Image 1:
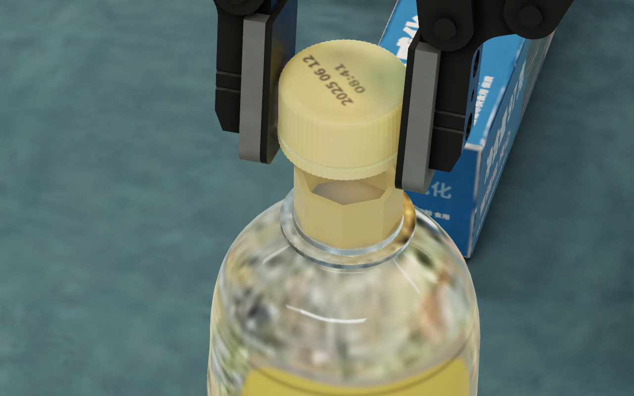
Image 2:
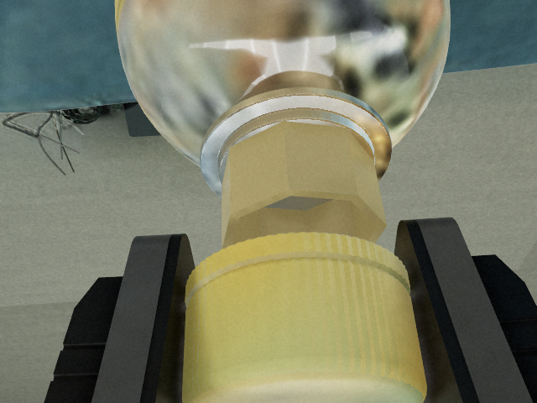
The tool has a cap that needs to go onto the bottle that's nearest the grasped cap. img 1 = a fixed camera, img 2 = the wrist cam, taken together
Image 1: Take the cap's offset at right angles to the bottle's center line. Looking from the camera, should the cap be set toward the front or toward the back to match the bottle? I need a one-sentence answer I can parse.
It should be set toward the front.
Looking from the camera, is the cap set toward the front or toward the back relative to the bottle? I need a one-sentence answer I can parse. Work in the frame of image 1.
It is set toward the back.
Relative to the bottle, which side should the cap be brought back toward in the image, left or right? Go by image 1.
Right
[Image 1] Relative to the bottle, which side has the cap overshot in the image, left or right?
Left
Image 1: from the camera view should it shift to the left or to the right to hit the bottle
to the right
